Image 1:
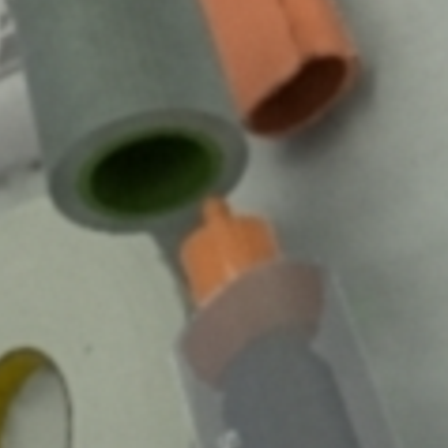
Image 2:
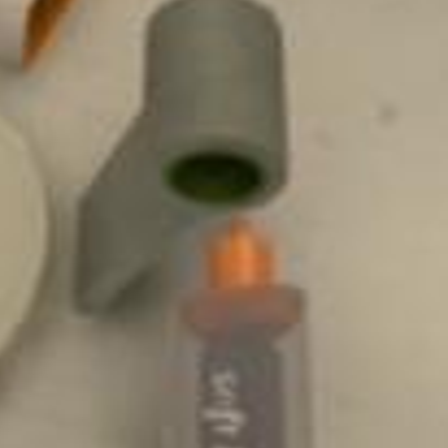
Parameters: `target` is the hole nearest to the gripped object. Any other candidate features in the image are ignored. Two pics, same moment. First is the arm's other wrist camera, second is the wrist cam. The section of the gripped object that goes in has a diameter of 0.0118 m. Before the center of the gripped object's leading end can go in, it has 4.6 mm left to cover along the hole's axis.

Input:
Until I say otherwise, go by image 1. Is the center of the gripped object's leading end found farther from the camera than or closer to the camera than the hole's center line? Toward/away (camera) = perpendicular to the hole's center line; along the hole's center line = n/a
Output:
Farther
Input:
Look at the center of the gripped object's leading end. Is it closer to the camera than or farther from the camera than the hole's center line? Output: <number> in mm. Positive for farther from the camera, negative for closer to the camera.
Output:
2.3
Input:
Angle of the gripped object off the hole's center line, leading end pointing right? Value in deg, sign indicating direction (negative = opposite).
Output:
-1
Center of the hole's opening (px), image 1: (151, 175)
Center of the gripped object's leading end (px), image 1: (212, 199)
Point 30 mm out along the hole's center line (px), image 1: (205, 379)
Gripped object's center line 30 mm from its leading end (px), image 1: (280, 408)
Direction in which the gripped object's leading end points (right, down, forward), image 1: [-0.27, -0.81, 0.51]
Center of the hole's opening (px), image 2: (215, 178)
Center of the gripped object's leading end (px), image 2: (239, 216)
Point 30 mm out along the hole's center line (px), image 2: (217, 331)
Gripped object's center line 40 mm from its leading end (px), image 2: (242, 427)
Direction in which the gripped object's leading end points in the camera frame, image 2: [-0.04, -0.94, 0.35]
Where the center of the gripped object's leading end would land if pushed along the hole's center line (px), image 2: (238, 194)
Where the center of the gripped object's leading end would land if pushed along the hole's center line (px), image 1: (204, 171)
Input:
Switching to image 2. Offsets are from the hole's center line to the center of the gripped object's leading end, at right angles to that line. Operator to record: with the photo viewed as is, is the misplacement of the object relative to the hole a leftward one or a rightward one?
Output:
Rightward
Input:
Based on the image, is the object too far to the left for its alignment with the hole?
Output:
No
